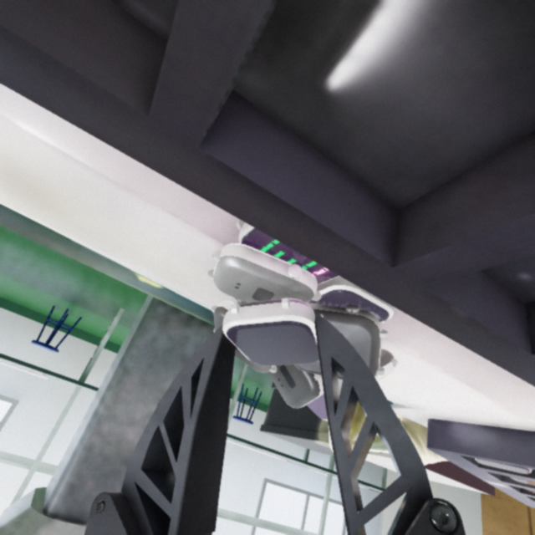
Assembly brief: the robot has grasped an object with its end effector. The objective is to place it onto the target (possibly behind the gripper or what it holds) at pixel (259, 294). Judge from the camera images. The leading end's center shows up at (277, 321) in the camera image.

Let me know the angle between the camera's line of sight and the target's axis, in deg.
65°
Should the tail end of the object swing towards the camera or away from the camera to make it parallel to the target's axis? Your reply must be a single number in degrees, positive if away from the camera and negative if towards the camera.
7
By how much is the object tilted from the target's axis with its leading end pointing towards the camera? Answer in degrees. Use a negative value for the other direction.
-7
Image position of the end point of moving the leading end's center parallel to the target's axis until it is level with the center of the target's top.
(283, 302)
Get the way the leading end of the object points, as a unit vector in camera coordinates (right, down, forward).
[0.05, -0.81, 0.59]
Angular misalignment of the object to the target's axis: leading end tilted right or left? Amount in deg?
left, 12°
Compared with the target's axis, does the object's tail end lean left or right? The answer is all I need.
right
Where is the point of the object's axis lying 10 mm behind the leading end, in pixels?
(276, 343)
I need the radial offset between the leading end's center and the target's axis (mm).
11.2 mm
